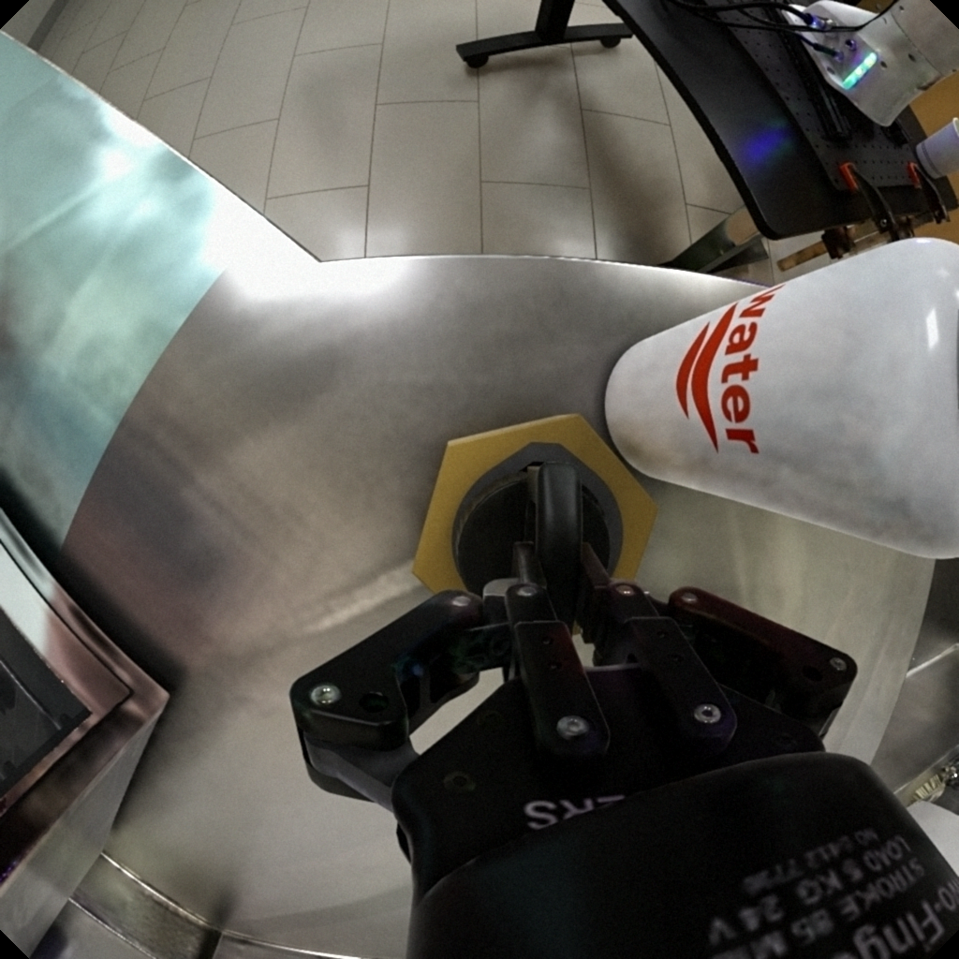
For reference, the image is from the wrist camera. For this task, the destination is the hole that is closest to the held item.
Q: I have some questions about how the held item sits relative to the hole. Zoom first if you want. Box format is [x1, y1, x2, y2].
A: [350, 380, 680, 710]
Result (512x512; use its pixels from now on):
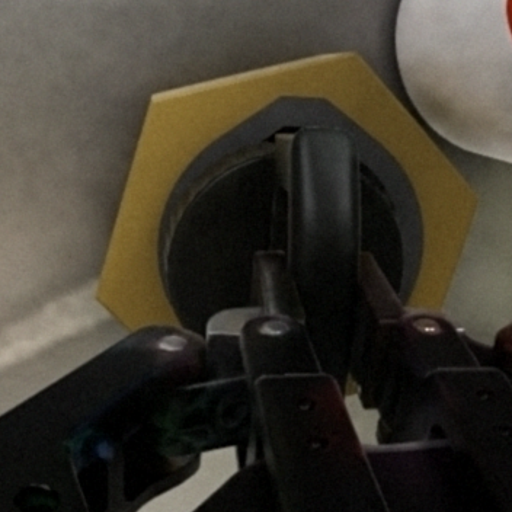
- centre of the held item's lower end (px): x=277, y=252
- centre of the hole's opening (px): x=294, y=250
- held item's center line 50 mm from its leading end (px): x=309, y=307
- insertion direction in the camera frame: [-0.06, -0.12, 0.99]
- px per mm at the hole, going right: 3.1
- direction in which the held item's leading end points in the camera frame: [-0.05, -0.13, 0.99]
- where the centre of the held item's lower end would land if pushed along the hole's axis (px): x=273, y=247
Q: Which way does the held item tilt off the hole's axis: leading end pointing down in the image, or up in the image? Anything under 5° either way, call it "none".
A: none
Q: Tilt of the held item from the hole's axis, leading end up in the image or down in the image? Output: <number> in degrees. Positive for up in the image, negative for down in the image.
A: 1
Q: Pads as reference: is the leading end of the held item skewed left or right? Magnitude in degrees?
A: left, 2°
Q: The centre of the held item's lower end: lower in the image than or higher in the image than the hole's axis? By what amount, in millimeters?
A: higher, 1.0 mm
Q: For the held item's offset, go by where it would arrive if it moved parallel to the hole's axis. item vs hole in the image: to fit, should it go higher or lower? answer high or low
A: low
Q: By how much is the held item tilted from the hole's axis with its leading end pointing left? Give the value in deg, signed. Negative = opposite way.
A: -1
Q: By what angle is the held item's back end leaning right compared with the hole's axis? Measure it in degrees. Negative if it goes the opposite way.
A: -1
